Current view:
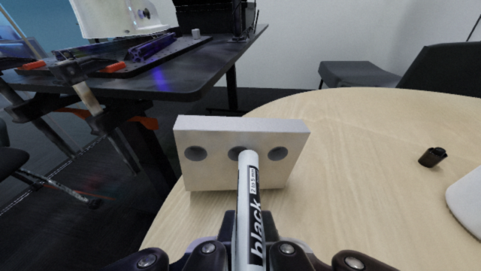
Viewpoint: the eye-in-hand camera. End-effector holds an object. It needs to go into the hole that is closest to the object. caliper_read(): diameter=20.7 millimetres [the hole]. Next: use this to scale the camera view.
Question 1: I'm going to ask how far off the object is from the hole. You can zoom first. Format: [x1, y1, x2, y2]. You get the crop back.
[200, 130, 300, 230]
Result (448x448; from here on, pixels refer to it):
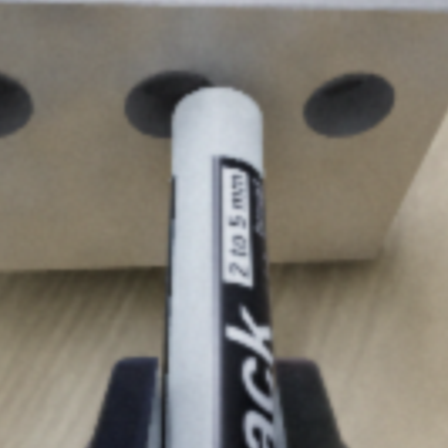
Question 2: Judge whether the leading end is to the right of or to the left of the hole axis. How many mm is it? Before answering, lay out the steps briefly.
Leading end at (217, 117), hole at (172, 106)
Gap along the axis ≈ 4.6 mm
Pushed straight in, it lands at (214, 101)
Its miss has a component of 41.6 px to the right
Scale that way ≈ 4.64 px/mm
Offset = 41.6 / 4.64 = 9.0 mm
So: 9.0 mm right
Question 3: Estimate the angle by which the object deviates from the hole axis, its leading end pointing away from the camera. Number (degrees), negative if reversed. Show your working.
If it were straight, the object would be seen about 48° from end-on
It's seen about 47° from end-on
Its tail end leans 48 - 47 = 1° nearer to the camera, so its leading end points further from the camera
So: 1
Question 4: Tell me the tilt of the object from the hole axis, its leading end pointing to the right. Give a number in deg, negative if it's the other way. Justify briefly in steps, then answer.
Leading end at (217, 117)
50 mm back along its center line: (218, 354)
If it were straight, that would be at (261, 354)
The difference has a component of 43.1 px to the left
At about 6.45 px/mm, that's 43.1 / 6.45 = 6.7 mm
Its tail end leans asin(6.7 / 50) = 8° that way, so its leading end points to the right
So: 8
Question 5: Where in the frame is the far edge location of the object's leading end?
(220, 146)
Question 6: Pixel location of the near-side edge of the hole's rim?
(166, 71)
